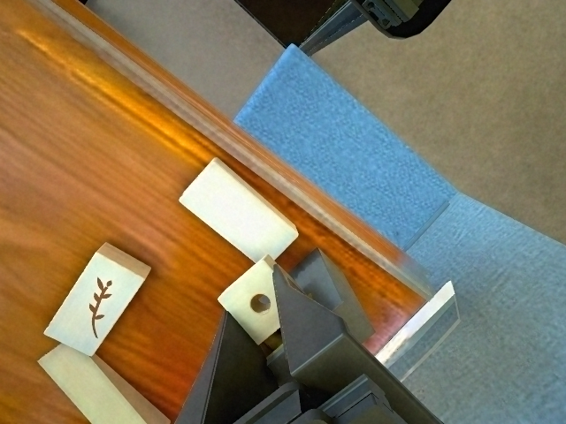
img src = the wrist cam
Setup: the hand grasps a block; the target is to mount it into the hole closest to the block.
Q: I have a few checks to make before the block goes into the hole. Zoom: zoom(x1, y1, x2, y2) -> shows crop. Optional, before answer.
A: zoom(230, 250, 380, 400)
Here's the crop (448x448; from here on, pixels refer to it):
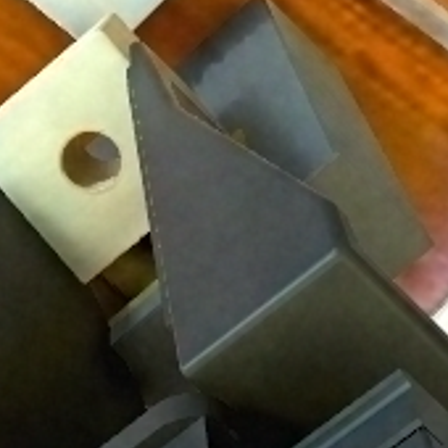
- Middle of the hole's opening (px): (162, 237)
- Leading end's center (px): (157, 212)
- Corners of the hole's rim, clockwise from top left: (89, 267), (226, 146), (244, 203), (93, 334)
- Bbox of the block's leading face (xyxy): [81, 141, 229, 288]
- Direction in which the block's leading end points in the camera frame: [0.66, 0.75, -0.01]
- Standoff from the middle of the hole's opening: 3.5 mm
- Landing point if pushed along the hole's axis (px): (172, 225)
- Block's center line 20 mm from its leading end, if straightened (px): (72, 139)

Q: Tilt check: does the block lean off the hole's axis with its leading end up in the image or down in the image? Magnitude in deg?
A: 8° down

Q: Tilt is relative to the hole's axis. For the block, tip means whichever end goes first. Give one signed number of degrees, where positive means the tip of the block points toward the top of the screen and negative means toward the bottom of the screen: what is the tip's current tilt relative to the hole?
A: -8

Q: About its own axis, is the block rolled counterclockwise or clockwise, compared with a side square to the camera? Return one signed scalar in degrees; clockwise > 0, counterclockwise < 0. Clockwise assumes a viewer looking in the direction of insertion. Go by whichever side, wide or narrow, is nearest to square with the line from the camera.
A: 19

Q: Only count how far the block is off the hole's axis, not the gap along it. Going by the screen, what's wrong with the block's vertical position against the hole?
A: It's high

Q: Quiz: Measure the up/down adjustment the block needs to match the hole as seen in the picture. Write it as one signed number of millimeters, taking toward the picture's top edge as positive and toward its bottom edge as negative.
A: -2.6 mm

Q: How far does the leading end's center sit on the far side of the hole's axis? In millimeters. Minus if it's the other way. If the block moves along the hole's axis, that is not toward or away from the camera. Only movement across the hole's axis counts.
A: -0.1

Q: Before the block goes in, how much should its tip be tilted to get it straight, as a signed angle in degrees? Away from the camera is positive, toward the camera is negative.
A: +16°

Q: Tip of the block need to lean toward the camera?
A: No
